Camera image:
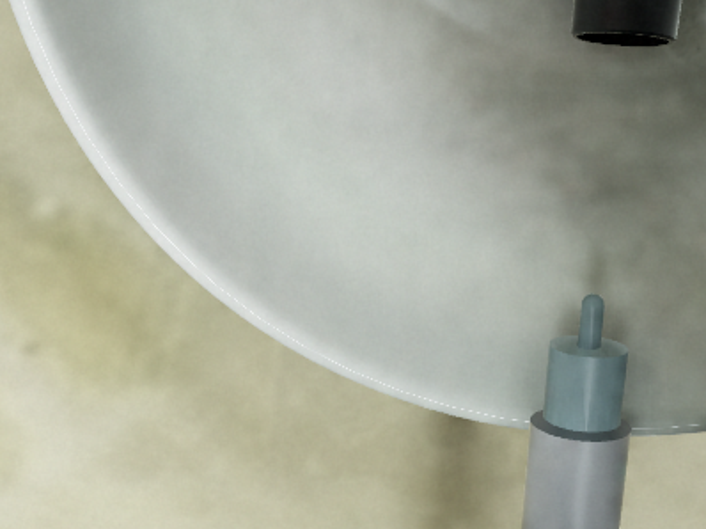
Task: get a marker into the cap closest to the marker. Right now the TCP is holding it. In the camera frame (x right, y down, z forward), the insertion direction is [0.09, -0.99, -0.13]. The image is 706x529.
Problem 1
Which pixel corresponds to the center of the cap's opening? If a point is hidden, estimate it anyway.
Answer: (622, 39)
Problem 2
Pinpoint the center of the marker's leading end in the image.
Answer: (593, 293)
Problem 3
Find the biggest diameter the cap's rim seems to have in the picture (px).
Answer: 93 px
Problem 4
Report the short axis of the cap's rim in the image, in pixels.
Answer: 12 px
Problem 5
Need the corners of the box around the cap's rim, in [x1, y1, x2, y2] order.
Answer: [576, 32, 669, 45]
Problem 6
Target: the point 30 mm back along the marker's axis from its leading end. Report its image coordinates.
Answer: (571, 522)
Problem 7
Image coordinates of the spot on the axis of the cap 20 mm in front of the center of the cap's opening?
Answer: (602, 207)
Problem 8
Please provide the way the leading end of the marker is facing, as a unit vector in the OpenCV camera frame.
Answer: [0.03, -0.96, -0.29]
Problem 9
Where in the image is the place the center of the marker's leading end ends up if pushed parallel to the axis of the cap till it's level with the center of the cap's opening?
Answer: (624, 36)
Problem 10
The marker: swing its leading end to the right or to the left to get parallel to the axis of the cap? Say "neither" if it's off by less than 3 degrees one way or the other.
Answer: neither
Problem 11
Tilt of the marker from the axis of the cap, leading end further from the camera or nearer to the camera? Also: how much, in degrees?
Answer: Nearer, 9.9 degrees
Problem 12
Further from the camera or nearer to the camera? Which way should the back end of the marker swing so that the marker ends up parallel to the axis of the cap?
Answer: Nearer
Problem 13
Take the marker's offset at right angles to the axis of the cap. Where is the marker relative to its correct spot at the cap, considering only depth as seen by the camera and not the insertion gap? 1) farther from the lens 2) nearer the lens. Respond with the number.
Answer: 2
